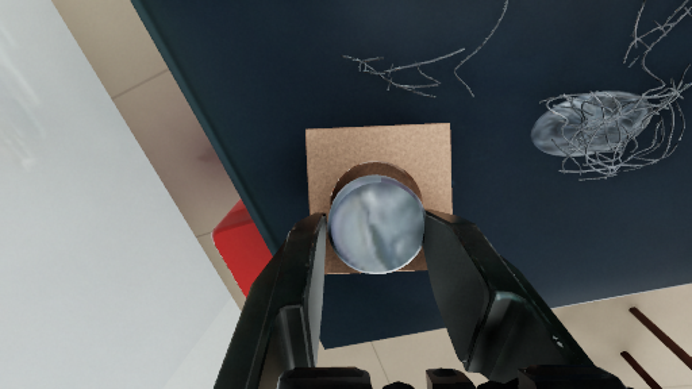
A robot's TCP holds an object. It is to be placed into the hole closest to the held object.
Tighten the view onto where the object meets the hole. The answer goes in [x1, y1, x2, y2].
[280, 80, 510, 310]
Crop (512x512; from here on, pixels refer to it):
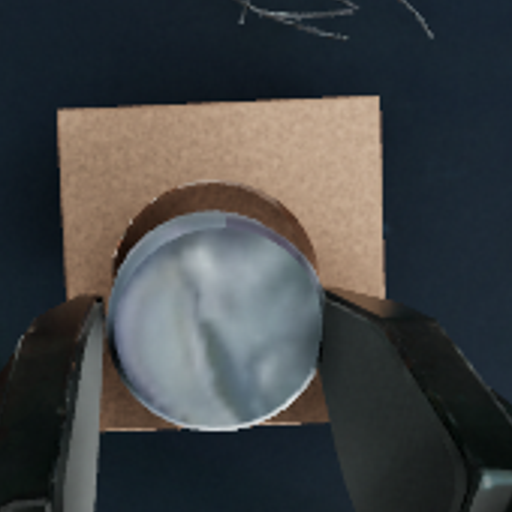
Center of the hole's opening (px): [214, 284]
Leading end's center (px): [210, 309]
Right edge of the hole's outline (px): [320, 284]
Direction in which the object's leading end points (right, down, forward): [0.00, -0.17, 0.99]
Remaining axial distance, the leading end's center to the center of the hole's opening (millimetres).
Hard to tell from nearly end-on: probably 1 to 13 mm. A side view would settle it.
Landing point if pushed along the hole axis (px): [207, 305]
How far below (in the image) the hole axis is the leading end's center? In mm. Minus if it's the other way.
+4.1
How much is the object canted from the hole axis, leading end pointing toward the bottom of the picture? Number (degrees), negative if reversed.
-6.7
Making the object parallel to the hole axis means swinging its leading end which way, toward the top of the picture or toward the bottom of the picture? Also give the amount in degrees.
Down, 6.7°
